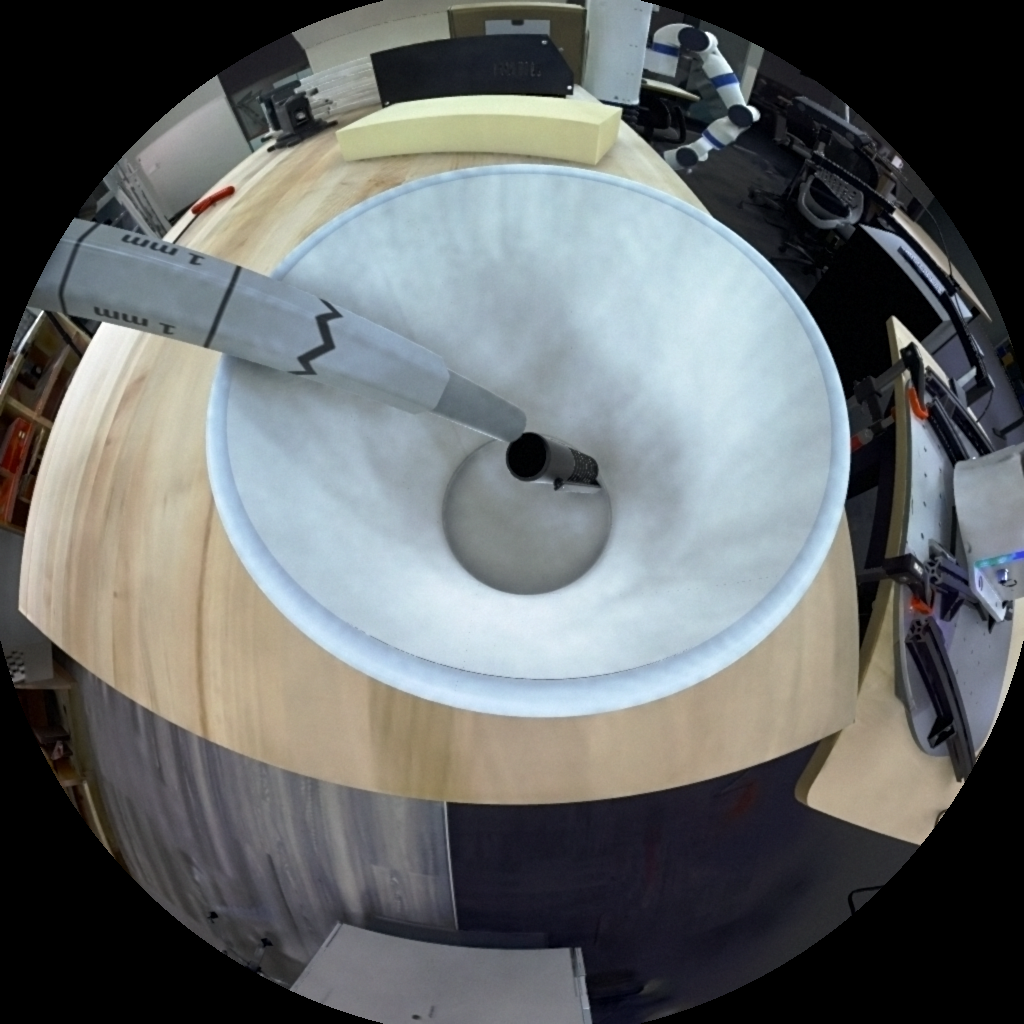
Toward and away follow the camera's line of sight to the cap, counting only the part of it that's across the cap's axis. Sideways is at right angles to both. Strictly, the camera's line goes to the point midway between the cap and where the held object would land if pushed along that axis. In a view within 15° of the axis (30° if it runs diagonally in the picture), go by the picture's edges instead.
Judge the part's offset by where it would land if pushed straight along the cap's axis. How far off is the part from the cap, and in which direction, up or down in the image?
6.3 mm up
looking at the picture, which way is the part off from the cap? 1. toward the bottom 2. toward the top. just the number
2
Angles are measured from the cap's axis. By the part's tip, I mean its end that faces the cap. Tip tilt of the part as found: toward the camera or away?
As found, the tip is tilted 7° toward the camera.
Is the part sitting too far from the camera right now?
Yes
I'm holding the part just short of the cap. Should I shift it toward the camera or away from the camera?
I should shift it toward the camera.
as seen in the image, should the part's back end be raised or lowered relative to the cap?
it should be lowered.
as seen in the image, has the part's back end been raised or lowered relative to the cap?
it's been raised.
